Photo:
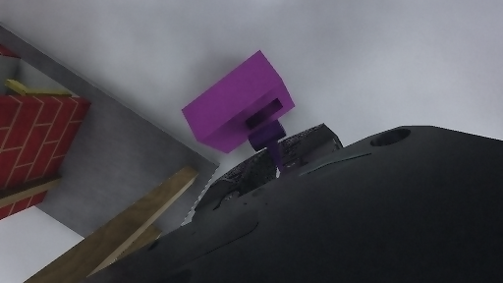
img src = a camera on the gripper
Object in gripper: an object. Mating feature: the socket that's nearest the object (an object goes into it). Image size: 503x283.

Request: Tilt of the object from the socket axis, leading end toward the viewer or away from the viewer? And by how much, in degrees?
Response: 18 deg toward
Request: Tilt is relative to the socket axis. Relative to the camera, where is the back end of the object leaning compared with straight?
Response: Away from the camera
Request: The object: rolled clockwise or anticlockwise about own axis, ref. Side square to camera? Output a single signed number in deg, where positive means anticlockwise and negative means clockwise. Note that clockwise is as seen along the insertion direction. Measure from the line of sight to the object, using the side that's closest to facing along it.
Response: 8
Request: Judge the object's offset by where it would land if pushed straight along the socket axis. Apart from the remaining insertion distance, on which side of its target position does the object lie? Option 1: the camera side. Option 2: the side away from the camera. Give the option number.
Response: 2
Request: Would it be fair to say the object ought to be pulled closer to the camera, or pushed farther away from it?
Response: pulled
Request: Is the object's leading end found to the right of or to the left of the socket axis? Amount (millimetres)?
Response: 5 mm left
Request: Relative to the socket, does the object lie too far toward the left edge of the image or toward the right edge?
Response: It lies too far toward the left edge.
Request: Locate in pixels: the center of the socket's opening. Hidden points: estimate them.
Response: (263, 115)
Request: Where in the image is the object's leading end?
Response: (262, 127)
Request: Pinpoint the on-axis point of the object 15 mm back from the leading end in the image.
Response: (273, 146)
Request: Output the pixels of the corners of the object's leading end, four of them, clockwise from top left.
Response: (246, 136), (277, 118), (278, 119), (249, 135)
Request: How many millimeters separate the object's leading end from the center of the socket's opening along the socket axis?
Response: 5 mm
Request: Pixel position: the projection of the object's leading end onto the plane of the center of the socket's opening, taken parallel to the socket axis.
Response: (259, 122)
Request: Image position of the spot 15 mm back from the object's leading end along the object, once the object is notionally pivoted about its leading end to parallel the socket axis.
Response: (273, 144)
